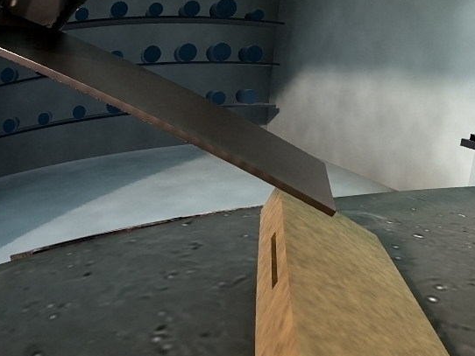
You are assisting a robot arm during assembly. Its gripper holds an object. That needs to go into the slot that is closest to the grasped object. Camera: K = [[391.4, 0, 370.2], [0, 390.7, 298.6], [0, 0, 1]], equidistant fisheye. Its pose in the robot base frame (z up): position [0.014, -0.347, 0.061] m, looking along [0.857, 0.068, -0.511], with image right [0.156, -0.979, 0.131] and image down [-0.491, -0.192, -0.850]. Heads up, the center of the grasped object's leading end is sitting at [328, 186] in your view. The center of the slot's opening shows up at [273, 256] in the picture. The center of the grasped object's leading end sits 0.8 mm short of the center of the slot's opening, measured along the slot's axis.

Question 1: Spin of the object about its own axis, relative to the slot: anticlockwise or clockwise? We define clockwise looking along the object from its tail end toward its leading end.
clockwise
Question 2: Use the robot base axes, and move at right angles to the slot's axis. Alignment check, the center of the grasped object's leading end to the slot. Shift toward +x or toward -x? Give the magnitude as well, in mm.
+x, 4.1 mm
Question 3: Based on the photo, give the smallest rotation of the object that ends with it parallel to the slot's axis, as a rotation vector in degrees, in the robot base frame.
[1, 1, 0]
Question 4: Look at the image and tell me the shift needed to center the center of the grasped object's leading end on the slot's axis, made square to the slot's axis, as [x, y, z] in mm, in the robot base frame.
[4.1, 11.8, -17.1]
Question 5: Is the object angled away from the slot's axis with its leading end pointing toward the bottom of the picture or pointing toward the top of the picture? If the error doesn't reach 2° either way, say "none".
none
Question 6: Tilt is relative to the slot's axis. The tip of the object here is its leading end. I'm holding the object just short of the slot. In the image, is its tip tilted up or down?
Up
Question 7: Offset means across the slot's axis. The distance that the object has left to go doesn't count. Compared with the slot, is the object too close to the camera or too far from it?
Too close
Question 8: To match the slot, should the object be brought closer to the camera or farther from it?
Farther
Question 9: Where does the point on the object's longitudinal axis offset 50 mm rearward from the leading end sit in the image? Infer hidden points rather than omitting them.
[73, 58]
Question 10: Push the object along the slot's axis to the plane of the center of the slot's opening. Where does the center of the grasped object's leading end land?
[332, 188]
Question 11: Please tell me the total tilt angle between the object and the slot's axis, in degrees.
1.5°
